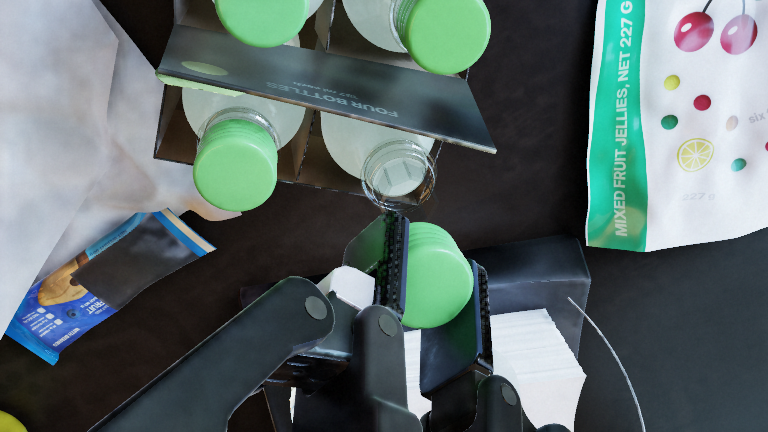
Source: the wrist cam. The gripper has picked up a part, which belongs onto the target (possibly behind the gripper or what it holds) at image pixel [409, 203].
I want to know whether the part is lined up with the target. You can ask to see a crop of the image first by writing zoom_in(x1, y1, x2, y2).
zoom_in(290, 120, 490, 320)
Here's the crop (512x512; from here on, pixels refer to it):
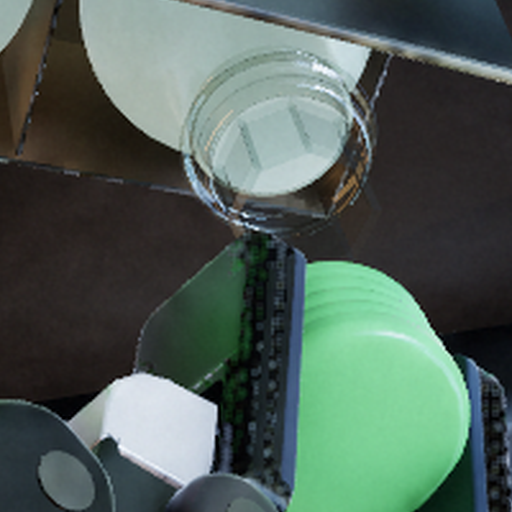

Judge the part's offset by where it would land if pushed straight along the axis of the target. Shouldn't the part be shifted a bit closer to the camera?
Yes

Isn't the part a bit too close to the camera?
No

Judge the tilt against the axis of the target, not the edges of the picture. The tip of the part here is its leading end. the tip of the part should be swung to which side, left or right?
right

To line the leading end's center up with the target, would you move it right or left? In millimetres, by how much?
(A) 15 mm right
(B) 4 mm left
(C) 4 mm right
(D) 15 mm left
C

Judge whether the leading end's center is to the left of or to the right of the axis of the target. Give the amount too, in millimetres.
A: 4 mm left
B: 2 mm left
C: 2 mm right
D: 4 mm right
A

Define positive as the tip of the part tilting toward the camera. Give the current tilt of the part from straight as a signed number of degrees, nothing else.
-5.7

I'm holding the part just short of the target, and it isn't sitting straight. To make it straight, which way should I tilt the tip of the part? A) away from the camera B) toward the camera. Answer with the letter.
B
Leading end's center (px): [318, 360]
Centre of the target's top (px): [305, 213]
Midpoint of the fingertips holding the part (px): [320, 350]
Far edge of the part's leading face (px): [351, 449]
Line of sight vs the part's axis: 30.0 degrees
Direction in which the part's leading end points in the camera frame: [-0.18, -0.38, 0.91]
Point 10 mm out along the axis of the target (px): [319, 252]
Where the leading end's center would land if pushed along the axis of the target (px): [274, 229]
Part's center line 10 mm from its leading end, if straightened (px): [335, 411]
